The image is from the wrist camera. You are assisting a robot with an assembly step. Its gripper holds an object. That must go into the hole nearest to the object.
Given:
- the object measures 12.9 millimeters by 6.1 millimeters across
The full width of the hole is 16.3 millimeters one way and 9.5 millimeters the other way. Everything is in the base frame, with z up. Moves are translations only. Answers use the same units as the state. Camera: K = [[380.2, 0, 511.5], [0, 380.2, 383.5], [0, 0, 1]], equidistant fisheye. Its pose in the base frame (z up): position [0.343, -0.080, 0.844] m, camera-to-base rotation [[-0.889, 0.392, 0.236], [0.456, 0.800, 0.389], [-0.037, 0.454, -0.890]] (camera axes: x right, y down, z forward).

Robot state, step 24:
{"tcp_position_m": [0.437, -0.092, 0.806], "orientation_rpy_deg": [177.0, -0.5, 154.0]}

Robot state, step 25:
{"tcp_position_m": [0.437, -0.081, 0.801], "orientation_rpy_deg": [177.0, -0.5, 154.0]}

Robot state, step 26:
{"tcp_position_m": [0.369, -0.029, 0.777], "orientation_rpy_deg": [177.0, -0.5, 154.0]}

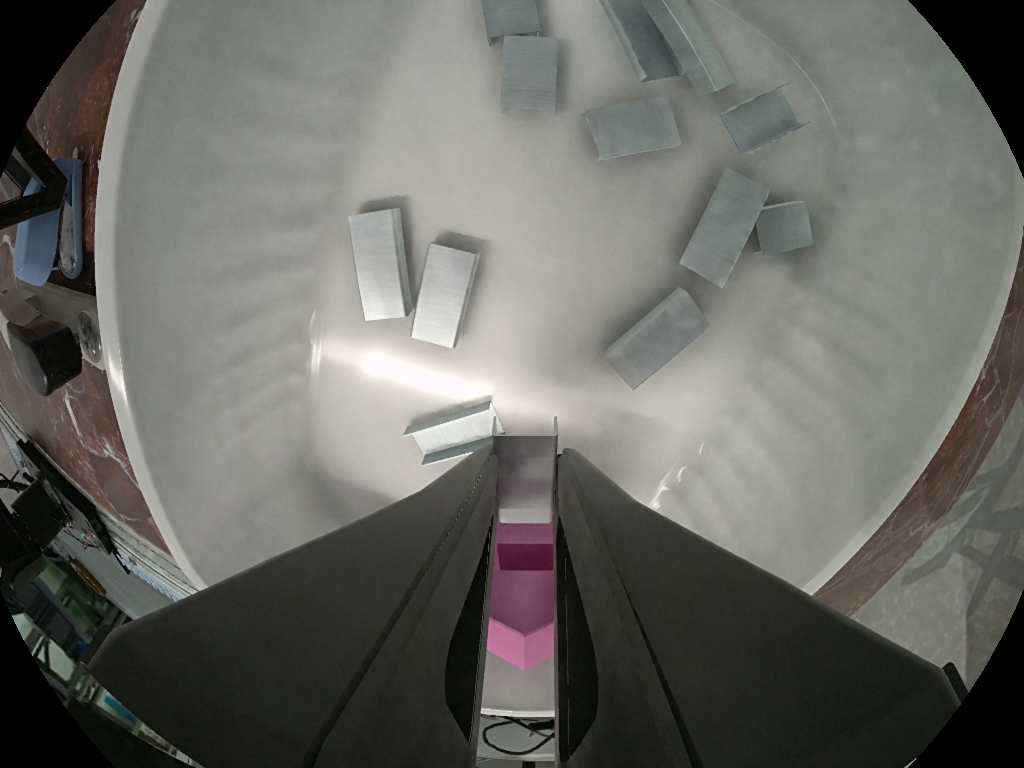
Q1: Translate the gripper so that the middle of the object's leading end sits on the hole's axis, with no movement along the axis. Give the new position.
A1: [0.369, -0.029, 0.779]
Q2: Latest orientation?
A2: [177.0, -0.5, 154.0]
